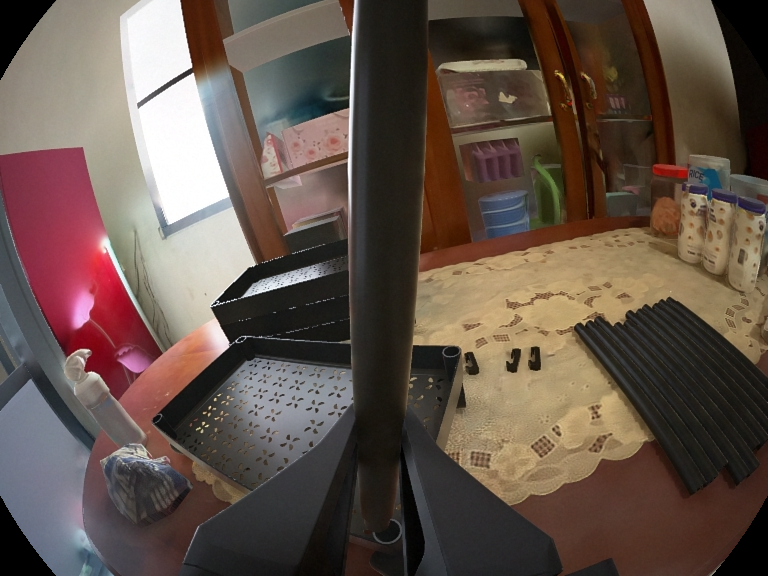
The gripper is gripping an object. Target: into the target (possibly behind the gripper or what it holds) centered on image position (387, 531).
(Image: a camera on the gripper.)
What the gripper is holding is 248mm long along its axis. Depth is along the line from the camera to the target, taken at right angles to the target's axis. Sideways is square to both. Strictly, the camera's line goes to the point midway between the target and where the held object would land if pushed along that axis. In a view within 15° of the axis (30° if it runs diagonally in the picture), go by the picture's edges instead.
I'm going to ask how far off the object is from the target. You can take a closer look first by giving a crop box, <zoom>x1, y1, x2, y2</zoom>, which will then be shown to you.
<zoom>320, 476, 420, 576</zoom>
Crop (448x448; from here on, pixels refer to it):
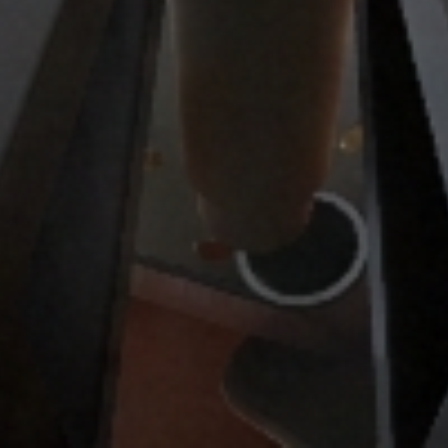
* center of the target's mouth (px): [302, 246]
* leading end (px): [255, 207]
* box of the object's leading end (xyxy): [199, 161, 311, 254]
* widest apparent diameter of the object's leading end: 112 px
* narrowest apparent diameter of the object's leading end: 93 px
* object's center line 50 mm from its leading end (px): [260, 20]
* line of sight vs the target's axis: 23°
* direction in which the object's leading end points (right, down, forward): [-0.03, 0.92, 0.39]
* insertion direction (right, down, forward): [0.24, 0.88, 0.40]
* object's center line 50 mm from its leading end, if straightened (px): [119, 32]
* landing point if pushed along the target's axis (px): [278, 235]
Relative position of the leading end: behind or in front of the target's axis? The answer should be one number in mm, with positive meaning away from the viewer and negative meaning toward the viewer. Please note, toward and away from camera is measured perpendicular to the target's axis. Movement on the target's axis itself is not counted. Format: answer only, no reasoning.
+3.4
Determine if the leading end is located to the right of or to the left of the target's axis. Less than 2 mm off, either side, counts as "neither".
neither
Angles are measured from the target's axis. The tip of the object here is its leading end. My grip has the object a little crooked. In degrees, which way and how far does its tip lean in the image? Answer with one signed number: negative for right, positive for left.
13°
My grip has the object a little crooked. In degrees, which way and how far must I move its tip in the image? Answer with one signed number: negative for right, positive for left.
-13°
